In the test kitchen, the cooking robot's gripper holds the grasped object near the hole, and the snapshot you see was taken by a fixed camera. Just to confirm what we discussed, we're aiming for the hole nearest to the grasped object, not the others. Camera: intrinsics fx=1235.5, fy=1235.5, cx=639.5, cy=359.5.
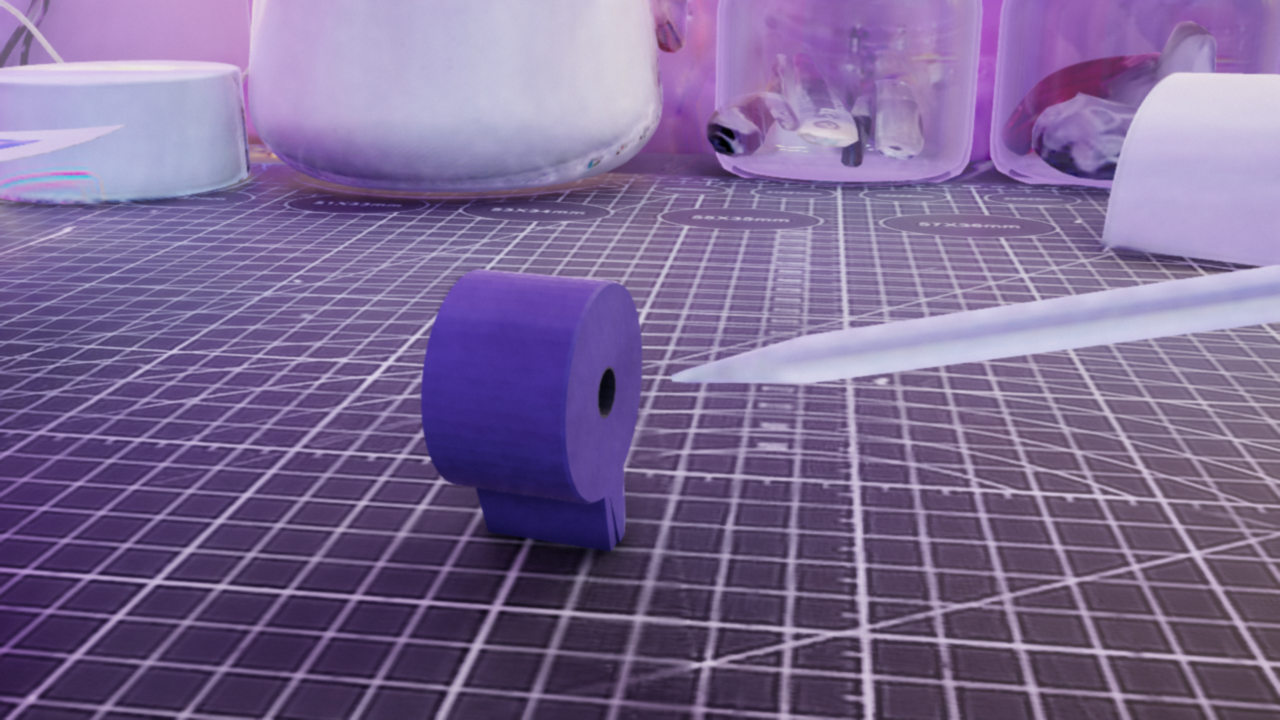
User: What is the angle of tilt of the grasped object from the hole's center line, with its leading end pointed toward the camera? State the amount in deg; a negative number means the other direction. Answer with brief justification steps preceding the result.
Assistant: If it were straight, the grasped object would be seen about 74° from end-on
It's seen about 69° from end-on
Its rear end leans 74 - 69 = 5° toward the camera, so its leading end points away from the camera
=> -5
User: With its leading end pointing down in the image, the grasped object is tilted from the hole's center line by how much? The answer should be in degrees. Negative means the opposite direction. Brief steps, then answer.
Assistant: Leading end at x=672, y=378
50 mm back along its center line: x=1054, y=325
If it were straight, that would be at x=1057, y=420
The difference has a component of 92.3 px up in the image
At about 8.16 px/mm, that's 92.3 / 8.16 = 11.3 mm
Its rear end leans asin(11.3 / 50) = 13° that way, so its leading end points down in the image
=> 13
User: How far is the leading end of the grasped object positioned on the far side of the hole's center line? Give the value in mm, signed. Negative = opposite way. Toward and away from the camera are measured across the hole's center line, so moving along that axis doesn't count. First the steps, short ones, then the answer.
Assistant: Leading end at x=672, y=378, hole at x=607, y=392
Gap along the axis ≈ 10.4 mm
Pushed straight in, it lands at x=600, y=370
Its miss has a component of 8.6 px toward the camera
Scale that way ≈ 2.37 px/mm
Offset = 8.6 / 2.37 = 3.6 mm
=> -3.6
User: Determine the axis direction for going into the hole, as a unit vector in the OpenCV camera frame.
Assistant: [-0.95, -0.10, 0.31]
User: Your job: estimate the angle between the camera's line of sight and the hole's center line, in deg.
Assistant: 71°
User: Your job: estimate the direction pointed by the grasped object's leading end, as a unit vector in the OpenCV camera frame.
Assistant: [-0.91, 0.13, 0.39]
